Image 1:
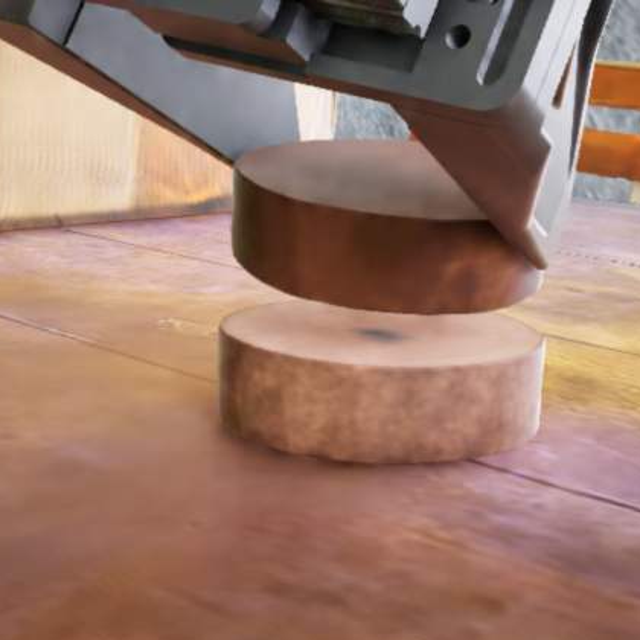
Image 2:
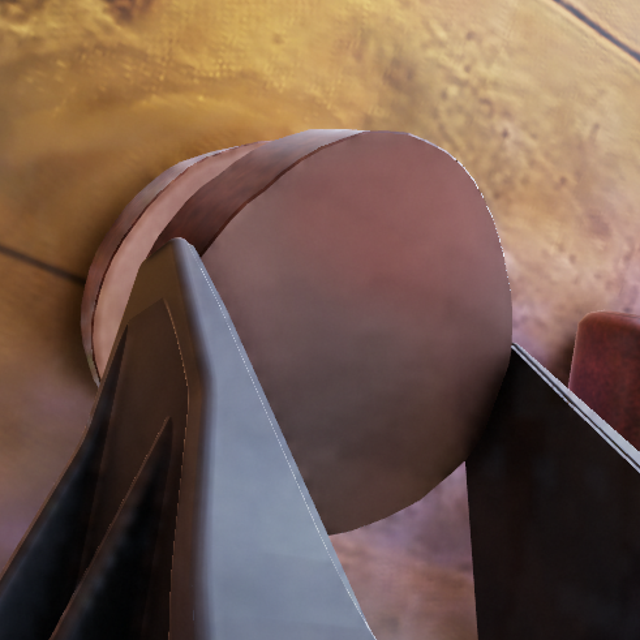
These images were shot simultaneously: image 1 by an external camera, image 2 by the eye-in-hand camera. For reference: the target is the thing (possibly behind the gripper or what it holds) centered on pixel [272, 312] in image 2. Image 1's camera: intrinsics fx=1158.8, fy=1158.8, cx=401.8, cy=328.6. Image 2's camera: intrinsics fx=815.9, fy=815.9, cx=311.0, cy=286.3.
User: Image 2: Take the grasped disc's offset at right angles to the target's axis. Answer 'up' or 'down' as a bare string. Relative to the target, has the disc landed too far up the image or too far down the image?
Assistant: up
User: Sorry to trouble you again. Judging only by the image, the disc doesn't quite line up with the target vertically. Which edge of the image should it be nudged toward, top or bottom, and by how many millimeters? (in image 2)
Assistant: Bottom, 0.8 mm
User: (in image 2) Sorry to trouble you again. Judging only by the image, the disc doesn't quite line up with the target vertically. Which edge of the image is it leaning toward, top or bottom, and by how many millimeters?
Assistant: Top, 0.8 mm
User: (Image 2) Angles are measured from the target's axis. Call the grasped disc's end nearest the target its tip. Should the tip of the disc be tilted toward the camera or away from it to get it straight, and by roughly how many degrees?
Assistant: Away from the camera, 7°
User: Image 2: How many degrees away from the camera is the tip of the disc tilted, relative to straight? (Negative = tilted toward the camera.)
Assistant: -7°
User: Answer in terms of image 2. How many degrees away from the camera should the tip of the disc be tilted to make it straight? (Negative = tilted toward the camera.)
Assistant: 7°
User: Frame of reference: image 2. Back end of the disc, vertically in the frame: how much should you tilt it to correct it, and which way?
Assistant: 6°, up
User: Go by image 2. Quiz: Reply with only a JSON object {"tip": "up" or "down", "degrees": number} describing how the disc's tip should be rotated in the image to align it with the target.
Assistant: {"tip": "down", "degrees": 6}
